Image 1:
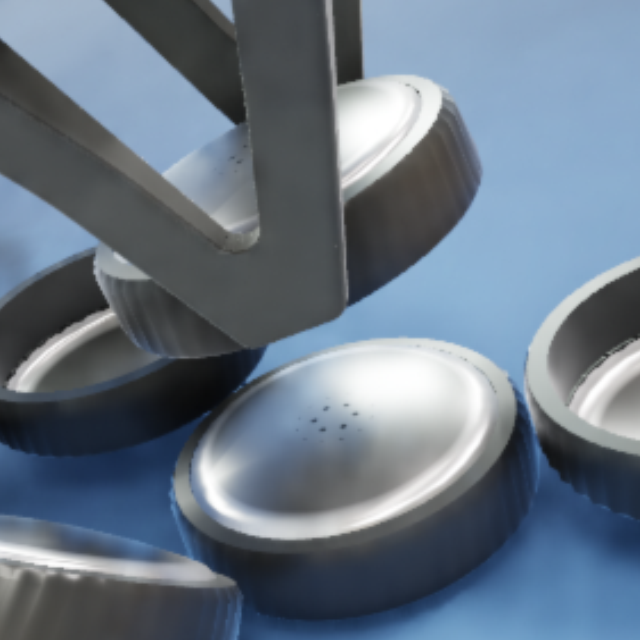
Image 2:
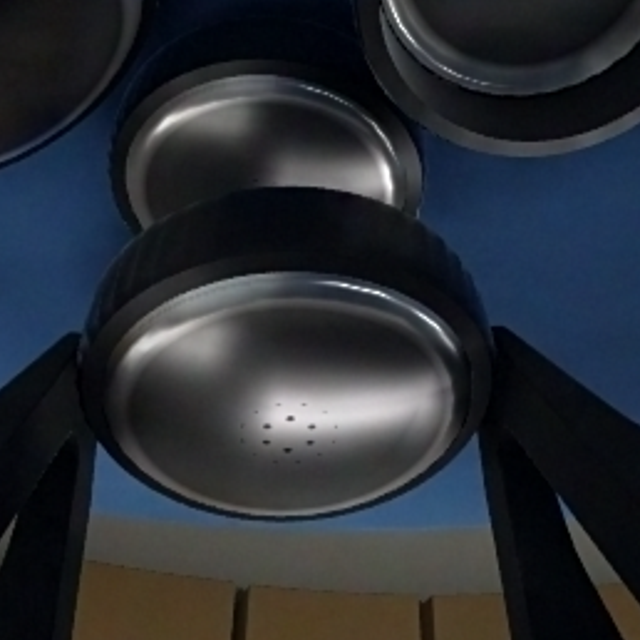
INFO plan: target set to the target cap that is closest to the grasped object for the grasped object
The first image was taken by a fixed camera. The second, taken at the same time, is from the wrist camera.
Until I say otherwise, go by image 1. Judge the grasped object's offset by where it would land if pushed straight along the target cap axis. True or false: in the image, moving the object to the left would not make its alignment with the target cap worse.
True

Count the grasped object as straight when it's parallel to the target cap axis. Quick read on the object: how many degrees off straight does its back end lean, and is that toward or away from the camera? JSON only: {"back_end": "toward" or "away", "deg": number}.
{"back_end": "away", "deg": 5}

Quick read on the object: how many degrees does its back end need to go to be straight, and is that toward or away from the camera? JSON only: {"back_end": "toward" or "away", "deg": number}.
{"back_end": "toward", "deg": 5}

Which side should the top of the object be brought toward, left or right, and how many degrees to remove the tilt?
Right, 9°

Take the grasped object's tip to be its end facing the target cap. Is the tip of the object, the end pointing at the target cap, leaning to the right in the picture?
Yes

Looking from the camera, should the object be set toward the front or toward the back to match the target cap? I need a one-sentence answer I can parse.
It should be set toward the front.
